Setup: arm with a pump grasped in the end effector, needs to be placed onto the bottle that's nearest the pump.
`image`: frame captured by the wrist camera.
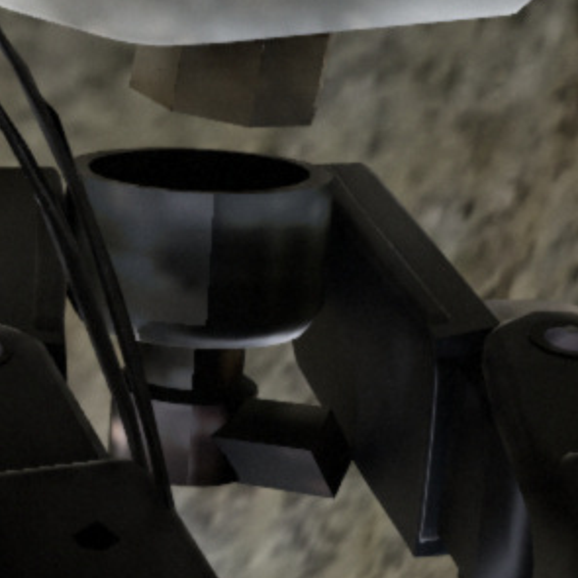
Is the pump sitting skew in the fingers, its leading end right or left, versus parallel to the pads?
right

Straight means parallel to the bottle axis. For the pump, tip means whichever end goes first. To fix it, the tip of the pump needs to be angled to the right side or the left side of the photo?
It needs to be angled to the right side.

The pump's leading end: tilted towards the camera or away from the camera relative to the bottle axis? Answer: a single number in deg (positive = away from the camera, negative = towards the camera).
5

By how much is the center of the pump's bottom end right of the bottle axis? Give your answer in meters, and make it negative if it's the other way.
-0.0013

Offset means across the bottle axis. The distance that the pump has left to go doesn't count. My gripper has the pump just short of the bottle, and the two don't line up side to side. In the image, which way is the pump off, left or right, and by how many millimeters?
Left, 1.3 mm

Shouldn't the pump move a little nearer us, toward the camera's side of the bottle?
No
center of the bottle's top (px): (224, 97)
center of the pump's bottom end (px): (198, 163)
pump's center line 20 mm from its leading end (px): (185, 361)
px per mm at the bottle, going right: 9.9
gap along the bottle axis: 0.0039 m
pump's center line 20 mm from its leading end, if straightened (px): (164, 351)
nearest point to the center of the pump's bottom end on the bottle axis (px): (218, 133)
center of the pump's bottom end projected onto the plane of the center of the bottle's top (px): (205, 125)
